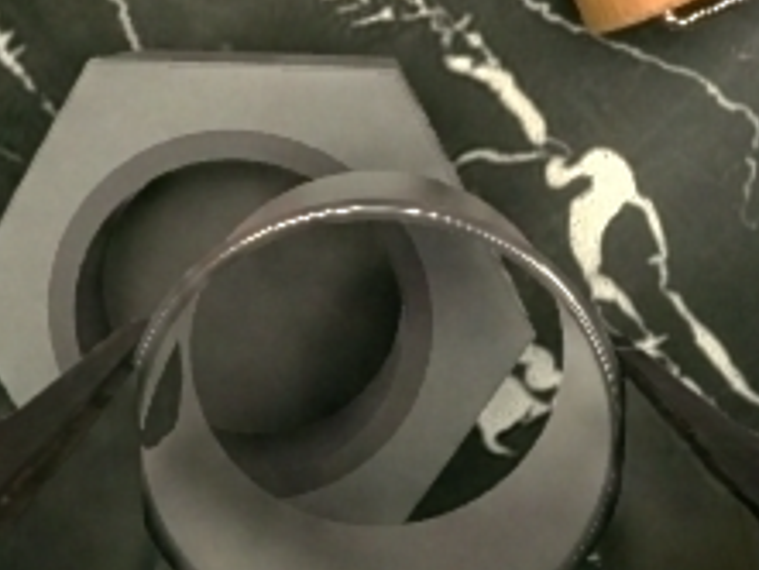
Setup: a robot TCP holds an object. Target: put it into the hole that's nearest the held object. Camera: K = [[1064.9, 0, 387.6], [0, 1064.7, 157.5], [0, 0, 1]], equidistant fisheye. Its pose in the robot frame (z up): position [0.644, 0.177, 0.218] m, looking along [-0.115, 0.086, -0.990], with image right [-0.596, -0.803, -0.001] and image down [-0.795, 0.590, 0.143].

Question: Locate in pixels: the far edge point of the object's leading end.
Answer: (330, 523)

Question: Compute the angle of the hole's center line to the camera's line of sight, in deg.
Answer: 19 deg

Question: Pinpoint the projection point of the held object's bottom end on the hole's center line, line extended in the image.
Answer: (210, 380)

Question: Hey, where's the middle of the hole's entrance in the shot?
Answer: (235, 325)

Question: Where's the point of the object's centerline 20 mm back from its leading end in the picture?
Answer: (375, 408)

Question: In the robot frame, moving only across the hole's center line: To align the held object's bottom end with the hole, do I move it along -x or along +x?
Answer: +x

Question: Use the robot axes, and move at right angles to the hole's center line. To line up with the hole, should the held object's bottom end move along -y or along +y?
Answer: +y

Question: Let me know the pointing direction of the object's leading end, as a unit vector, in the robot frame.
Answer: [0.00, 0.01, -1.00]

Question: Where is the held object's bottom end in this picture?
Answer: (376, 359)

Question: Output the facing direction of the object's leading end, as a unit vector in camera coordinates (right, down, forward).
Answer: [-0.01, -0.14, 0.99]

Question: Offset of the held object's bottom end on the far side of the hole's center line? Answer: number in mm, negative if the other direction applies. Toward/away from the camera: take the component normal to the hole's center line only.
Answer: -9.9

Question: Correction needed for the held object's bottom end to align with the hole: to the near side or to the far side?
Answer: Far side

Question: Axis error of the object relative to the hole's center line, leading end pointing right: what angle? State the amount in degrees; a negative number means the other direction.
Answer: 0

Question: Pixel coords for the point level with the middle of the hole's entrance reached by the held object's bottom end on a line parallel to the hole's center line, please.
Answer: (378, 307)

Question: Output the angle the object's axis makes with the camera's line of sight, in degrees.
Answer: 19 deg

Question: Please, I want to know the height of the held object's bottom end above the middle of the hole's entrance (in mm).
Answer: 28.0 mm

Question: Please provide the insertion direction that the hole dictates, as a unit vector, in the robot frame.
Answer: [0.00, 0.00, -1.00]
